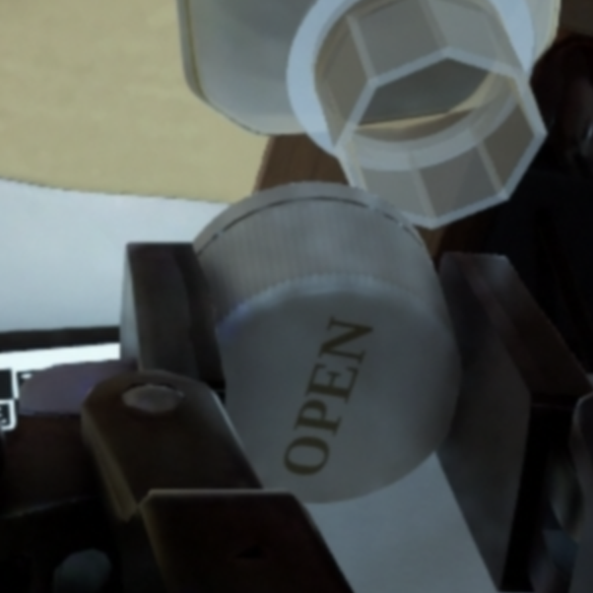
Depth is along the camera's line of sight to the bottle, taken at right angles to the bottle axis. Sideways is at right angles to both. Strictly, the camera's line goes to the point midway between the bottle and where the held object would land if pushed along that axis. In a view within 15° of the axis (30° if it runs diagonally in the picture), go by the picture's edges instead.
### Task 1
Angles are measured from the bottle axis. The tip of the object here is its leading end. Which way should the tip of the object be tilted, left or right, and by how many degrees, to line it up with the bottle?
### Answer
Right, 2 degrees

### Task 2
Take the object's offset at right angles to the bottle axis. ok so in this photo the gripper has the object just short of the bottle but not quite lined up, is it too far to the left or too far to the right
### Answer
too far to the left

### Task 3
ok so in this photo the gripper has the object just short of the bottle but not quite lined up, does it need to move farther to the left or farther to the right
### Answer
farther to the right

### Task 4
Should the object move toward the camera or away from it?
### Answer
toward

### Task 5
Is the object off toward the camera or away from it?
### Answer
away

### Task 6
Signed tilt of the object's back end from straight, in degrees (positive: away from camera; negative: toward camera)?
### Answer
-7°

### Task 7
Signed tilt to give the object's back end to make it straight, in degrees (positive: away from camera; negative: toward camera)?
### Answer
+7°
